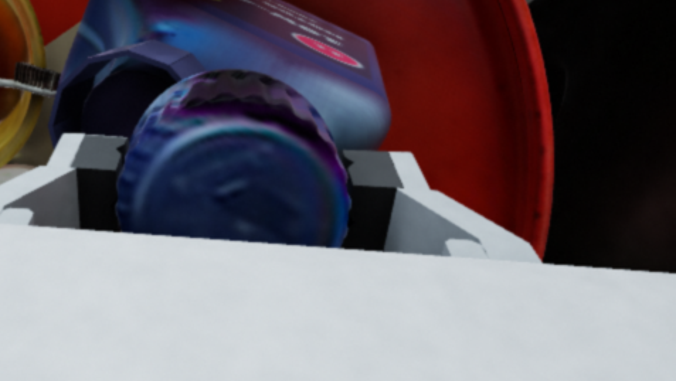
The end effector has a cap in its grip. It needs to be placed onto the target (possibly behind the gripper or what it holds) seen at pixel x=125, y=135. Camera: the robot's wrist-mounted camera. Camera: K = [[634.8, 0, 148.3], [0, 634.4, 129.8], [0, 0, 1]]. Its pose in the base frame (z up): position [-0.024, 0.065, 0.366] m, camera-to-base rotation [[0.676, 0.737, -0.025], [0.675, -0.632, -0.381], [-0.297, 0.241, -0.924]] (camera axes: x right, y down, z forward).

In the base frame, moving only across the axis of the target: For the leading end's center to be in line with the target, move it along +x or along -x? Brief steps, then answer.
Move right ≈ -27.5 mm, along [0.71, 0.71, 0.00]
Move down in the image ≈ -5.5 mm, along [0.71, -0.71, 0.00]
x: -27.5 × 0.71 + -5.5 × 0.71 = -23.4 mm
Answer: -x

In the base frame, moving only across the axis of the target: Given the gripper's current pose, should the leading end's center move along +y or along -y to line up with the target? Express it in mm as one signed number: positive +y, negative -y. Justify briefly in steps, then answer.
Move right ≈ -27.5 mm, along [0.71, 0.71, 0.00]
Move down in the image ≈ -5.5 mm, along [0.71, -0.71, 0.00]
y: -27.5 × 0.71 + -5.5 × -0.71 = -15.6 mm
Answer: -15.6

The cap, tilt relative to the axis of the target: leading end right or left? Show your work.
Leading end at [229, 172]
20 mm back along its center line: [230, 200]
If it were straight, that would be at [212, 201]
The difference has a component of 17.9 px right
At about 4.88 px/mm, that's 17.9 / 4.88 = 3.7 mm
Its rear end leans asin(3.7 / 20) = 11° that way, so its leading end points left
Answer: left

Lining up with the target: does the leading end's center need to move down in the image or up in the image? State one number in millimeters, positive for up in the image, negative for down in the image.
5.5

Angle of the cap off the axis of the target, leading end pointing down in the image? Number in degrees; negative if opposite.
1

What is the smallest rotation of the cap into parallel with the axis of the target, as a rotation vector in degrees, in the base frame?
[8, -7, 0]

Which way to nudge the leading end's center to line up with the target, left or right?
left

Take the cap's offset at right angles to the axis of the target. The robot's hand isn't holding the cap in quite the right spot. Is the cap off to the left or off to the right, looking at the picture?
It's off to the right.

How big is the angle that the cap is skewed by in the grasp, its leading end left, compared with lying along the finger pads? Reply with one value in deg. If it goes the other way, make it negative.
0

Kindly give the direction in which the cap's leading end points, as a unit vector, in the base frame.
[-0.11, -0.15, -0.98]

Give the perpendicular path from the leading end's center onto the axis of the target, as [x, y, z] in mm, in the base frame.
[-23.3, -15.5, 0.0]

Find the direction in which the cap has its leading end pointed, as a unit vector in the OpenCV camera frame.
[0.12, -0.23, 0.97]

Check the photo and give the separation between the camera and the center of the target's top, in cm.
15.9 cm

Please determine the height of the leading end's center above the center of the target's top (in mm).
5.0 mm

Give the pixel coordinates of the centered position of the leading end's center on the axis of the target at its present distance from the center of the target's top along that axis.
[118, 140]

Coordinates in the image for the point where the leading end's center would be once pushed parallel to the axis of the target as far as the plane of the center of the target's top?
[233, 165]
